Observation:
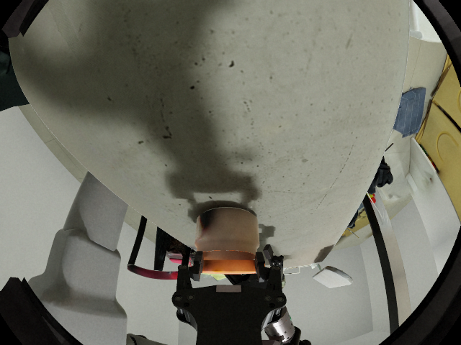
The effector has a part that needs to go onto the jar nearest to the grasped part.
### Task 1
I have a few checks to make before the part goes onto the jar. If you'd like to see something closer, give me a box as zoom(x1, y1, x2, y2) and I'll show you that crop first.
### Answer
zoom(180, 190, 300, 310)
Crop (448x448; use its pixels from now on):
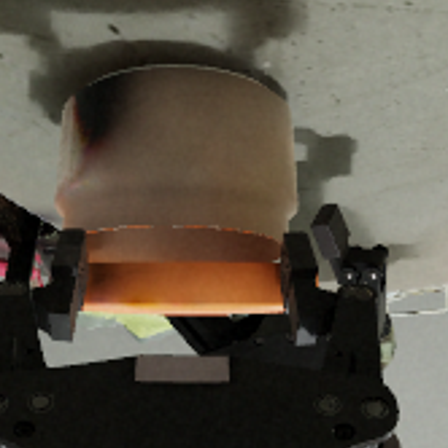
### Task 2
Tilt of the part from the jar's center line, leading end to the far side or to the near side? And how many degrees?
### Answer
near side, 7 degrees
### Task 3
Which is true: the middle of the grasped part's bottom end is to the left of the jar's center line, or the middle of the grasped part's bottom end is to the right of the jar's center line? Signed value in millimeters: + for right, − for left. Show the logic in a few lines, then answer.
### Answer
Leading end at (186, 273), jar at (175, 253)
Gap along the axis ≈ 10.2 mm
Pushed straight on, it lands at (186, 245)
Its miss has a component of 11.2 px right
Scale that way ≈ 2.8 px/mm
Offset = 11.2 / 2.8 = 4.0 mm
So: 4.0
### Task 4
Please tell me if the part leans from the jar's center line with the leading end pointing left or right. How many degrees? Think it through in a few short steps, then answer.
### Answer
Leading end at (186, 273)
10 mm back along its center line: (186, 301)
If it were straight, that would be at (186, 301)
The difference has a component of 0.1 px right
At about 2.95 px/mm, that's 0.1 / 2.95 = 0.0 mm
Its rear end leans asin(0.0 / 10) = 0° that way
So: 0 degrees
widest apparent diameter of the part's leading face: 263 px
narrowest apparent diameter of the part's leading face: 21 px
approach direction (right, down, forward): [0.00, -0.77, 0.63]
